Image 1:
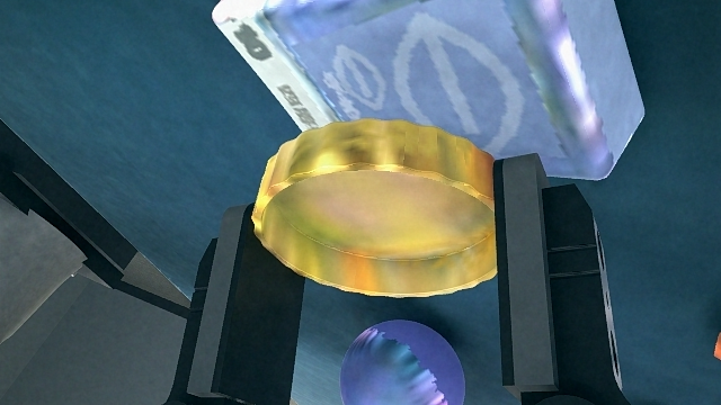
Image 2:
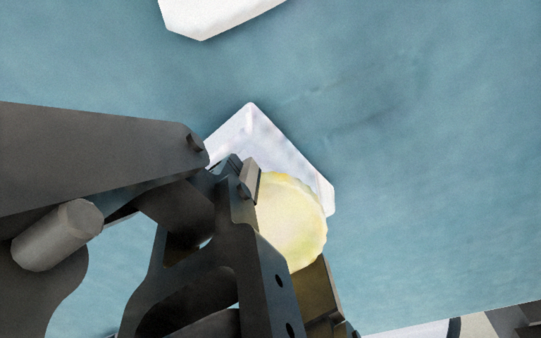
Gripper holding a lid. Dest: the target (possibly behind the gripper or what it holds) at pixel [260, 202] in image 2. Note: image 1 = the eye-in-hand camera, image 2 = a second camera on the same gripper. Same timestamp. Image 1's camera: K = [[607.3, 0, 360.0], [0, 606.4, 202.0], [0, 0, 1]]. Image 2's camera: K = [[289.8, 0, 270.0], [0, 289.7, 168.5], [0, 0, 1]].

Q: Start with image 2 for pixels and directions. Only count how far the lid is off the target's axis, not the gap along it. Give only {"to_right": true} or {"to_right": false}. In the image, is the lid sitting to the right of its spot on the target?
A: {"to_right": true}
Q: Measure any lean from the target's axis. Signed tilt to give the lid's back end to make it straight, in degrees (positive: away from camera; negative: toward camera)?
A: +19°
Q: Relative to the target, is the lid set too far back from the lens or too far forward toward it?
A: Too far forward toward the lens, 7.9 mm.
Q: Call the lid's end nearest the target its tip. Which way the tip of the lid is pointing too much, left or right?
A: It points too much to the right.
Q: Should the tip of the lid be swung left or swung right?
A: It should be swung left.
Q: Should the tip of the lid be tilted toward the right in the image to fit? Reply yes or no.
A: no
